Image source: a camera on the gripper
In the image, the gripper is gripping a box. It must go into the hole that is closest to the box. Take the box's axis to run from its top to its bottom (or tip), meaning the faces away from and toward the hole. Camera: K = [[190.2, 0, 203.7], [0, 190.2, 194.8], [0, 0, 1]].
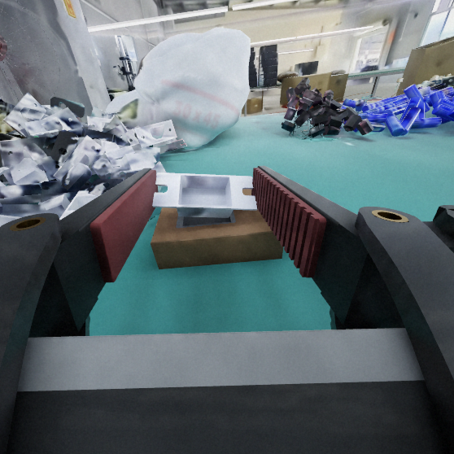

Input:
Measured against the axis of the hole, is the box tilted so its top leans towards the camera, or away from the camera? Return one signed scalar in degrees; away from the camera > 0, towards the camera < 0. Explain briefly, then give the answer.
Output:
Bottom at (203, 202)
10 mm back along its center line: (204, 194)
If it were straight, that would be at (202, 189)
The difference has a component of 3.5 px towards the camera
At about 0.75 px/mm, that's 3.5 / 0.75 = 4.7 mm
Its top leans asin(4.7 / 10) = 28° that way, so its bottom points away from the camera
So: -28
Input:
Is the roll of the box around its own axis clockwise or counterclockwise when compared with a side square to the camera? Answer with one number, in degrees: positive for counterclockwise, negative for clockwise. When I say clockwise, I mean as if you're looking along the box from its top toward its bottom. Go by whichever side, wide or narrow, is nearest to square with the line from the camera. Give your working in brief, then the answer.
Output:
Across its bottom, its midline runs from (179, 201) to (227, 203)
Square to the camera, that would run from (179, 199) to (227, 205)
So it's rolled about 6° counterclockwise
So: 6
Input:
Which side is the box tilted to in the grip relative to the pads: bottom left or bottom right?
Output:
left
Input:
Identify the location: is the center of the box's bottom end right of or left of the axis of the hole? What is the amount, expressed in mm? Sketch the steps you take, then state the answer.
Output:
Bottom at (203, 202), hole at (205, 212)
Gap along the axis ≈ 9.1 mm
Pushed straight in, it lands at (205, 213)
Its miss has a component of 0.1 px left
Scale that way ≈ 1.43 px/mm
Offset = 0.1 / 1.43 = 0.1 mm
So: 0.1 mm left
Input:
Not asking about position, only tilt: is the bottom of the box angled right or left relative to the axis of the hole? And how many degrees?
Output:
8° left
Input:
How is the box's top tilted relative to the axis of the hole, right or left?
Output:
right
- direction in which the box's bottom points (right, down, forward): [-0.07, 0.55, 0.84]
